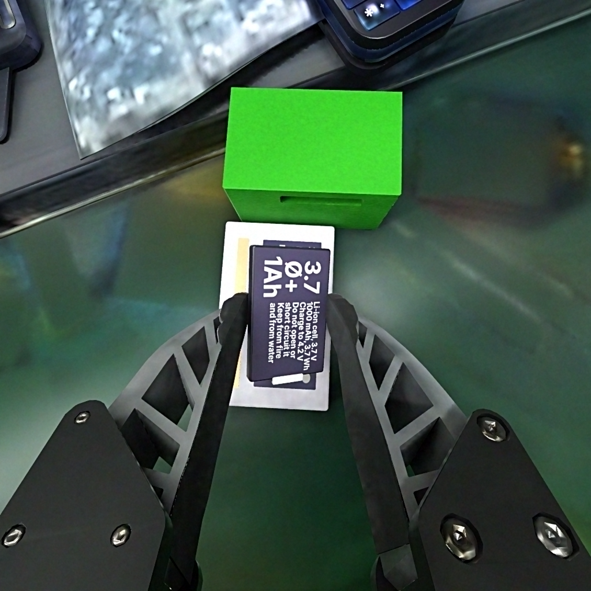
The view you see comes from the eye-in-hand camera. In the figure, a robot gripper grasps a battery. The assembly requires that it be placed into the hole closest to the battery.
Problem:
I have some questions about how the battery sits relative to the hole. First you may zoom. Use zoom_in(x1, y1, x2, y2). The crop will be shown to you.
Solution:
zoom_in(150, 100, 470, 420)
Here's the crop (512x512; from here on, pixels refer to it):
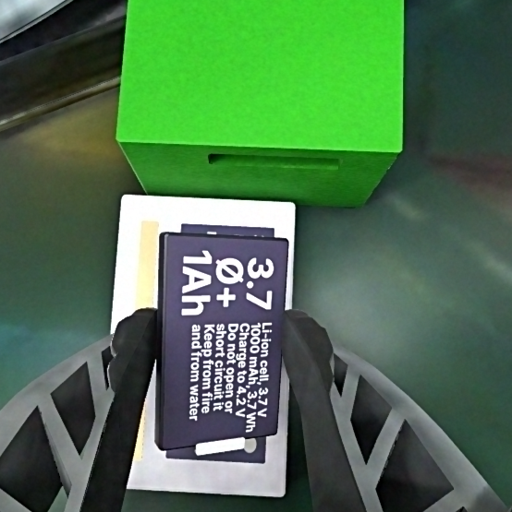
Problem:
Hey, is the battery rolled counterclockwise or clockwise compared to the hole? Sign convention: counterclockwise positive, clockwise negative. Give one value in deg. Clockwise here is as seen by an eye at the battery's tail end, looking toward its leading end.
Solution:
-26
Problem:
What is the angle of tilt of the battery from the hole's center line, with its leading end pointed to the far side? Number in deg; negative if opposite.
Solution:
-15
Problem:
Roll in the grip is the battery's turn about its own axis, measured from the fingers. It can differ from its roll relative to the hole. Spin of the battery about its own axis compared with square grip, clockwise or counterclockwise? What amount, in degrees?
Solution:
clockwise, 23°
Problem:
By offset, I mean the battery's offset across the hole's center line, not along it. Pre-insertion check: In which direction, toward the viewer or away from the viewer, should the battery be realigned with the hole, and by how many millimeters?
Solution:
Away from the viewer, 4 mm
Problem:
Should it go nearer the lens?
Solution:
No
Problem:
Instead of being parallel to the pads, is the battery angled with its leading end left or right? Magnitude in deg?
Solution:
0°
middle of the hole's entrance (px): [274, 161]
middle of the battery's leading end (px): [227, 234]
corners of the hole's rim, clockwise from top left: [207, 153], [343, 158], [338, 169], [209, 164]
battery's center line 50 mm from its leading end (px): [218, 433]
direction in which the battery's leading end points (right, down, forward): [0.04, -0.99, -0.15]
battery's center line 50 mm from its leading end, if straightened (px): [214, 449]
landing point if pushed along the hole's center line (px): [231, 153]
